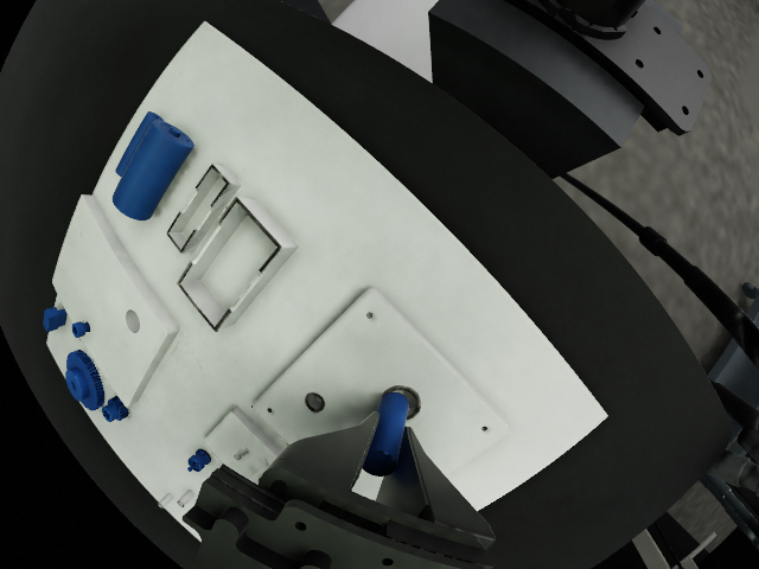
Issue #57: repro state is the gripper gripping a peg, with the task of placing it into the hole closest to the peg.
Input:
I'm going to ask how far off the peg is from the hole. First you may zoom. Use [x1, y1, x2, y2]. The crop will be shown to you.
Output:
[340, 330, 470, 460]
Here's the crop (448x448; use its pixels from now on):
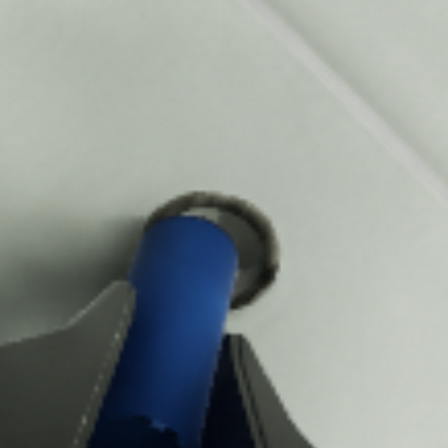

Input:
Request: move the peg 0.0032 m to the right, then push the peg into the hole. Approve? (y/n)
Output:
No. Swing the peg's back end 4° nearer to the camera, pivoting on its leading end. Then make that move, and slide it straight in.
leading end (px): [188, 255]
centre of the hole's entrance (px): [209, 256]
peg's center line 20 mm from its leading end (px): [167, 328]
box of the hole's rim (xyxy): [154, 208, 263, 301]
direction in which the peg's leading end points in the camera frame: [0.18, -0.21, 0.96]
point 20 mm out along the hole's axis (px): [193, 322]
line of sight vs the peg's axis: 33°
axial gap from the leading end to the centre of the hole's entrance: 0.0017 m
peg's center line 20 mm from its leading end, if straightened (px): [170, 321]
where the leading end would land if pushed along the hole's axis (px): [189, 250]
